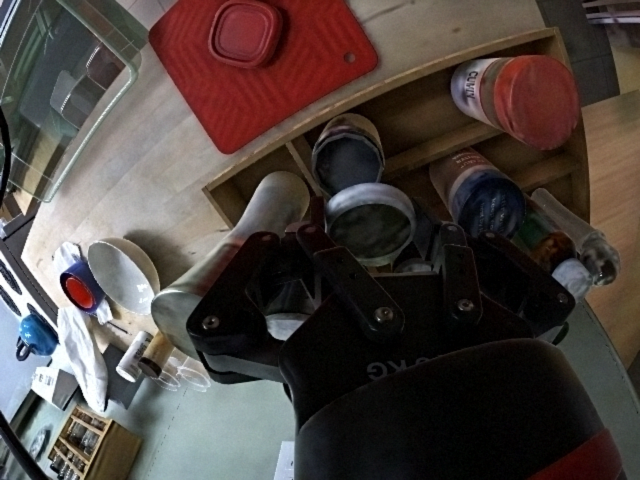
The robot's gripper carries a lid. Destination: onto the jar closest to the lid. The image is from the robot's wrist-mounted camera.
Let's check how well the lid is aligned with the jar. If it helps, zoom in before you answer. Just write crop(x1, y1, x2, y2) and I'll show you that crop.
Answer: crop(260, 130, 470, 340)
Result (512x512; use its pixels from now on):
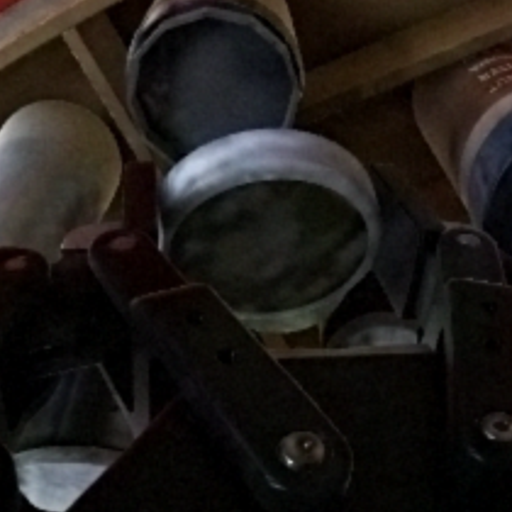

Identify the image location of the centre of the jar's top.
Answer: (212, 97)

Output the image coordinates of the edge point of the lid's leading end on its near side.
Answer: (275, 126)

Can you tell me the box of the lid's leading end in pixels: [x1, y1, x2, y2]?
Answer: [152, 126, 373, 286]

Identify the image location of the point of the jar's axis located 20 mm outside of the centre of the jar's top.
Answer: (208, 122)

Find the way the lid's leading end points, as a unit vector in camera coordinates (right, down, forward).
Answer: [0.01, -0.77, 0.64]

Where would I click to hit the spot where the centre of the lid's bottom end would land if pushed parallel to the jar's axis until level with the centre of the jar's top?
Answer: (261, 155)

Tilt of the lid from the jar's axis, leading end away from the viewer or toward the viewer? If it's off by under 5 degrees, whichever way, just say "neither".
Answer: toward

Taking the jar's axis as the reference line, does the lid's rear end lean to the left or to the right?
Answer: right

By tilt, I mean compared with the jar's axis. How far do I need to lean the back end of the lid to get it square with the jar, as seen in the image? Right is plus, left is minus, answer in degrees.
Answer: -6°

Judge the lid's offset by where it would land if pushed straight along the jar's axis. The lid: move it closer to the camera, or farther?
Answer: Closer

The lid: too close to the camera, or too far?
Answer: Too far

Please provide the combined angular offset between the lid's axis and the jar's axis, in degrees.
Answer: 19
